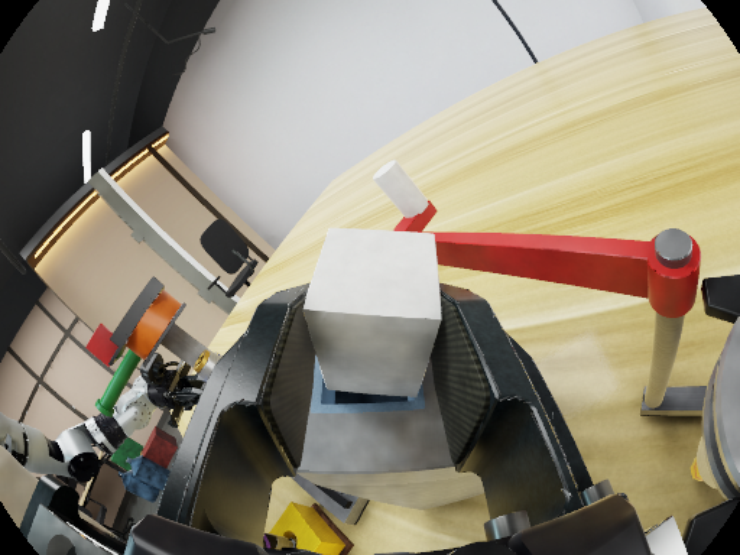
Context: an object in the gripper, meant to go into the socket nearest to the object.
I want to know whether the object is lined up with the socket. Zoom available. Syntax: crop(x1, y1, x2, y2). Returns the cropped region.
crop(220, 220, 490, 490)
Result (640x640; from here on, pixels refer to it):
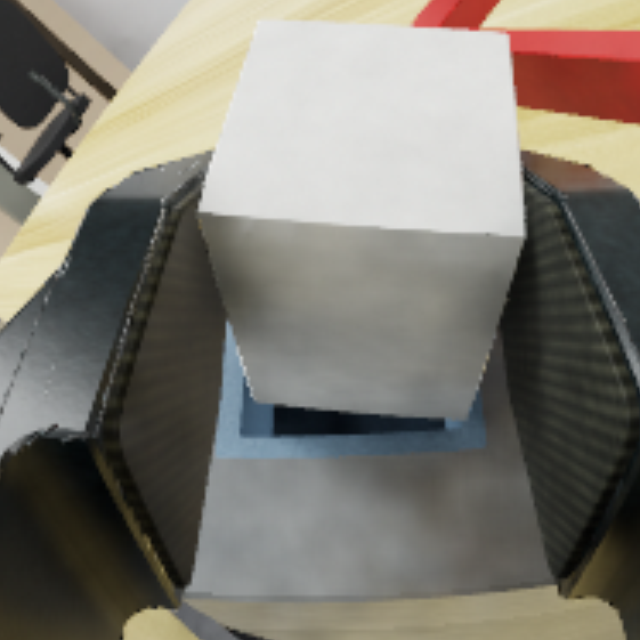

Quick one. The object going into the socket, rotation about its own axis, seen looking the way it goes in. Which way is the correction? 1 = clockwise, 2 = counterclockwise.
2

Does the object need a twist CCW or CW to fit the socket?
It needs a 7° twist CCW.

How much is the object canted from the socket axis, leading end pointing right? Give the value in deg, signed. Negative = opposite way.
-3

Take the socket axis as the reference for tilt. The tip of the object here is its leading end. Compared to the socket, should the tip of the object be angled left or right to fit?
Right.

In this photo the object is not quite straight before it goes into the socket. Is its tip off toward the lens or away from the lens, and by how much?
Away from the lens, 2°

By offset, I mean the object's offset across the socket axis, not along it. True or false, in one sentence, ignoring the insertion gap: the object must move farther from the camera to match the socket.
False, it must not move farther from the camera.

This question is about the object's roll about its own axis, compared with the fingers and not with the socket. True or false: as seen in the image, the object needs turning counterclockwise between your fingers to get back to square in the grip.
True

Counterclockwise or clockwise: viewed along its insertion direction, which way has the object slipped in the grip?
It has slipped clockwise in the grip.

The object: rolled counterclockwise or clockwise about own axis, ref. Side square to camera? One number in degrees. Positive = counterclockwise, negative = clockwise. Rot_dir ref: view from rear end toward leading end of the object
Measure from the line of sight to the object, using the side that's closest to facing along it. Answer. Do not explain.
-4

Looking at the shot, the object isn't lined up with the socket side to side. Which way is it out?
Right
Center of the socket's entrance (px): [347, 340]
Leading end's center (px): [369, 322]
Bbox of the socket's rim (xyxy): [239, 253, 461, 436]
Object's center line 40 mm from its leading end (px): [372, 142]
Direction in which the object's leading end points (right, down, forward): [0.01, 0.70, 0.71]
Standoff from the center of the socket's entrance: 2.5 mm
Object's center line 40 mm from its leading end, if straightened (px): [352, 134]
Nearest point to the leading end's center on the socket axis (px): [346, 332]
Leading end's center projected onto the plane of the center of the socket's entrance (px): [370, 330]
